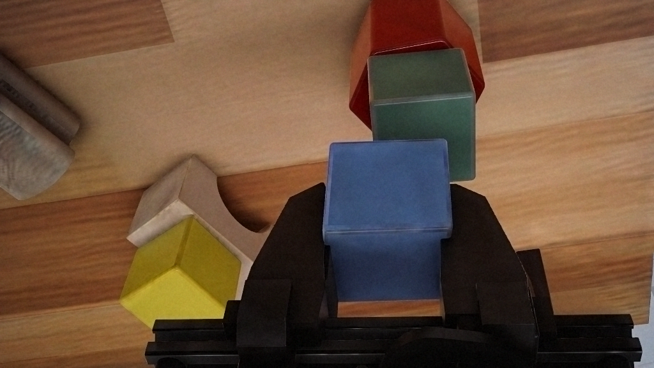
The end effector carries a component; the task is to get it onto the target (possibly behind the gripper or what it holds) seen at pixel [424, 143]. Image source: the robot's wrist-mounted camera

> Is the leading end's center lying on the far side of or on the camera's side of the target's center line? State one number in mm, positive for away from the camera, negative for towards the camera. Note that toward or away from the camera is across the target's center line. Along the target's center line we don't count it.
-3.3

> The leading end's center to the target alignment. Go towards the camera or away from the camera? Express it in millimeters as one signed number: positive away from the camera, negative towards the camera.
3.3

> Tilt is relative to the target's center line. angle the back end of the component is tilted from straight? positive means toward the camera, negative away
-12°

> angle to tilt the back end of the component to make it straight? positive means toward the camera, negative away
+12°

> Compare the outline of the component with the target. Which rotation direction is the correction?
Counterclockwise

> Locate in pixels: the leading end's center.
(386, 178)

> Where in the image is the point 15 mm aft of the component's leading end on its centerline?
(390, 222)

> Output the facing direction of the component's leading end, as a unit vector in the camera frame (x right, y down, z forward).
[0.00, -0.73, 0.68]

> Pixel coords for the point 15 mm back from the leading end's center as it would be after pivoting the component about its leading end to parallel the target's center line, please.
(389, 213)

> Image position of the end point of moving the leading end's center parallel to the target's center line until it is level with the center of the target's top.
(384, 138)
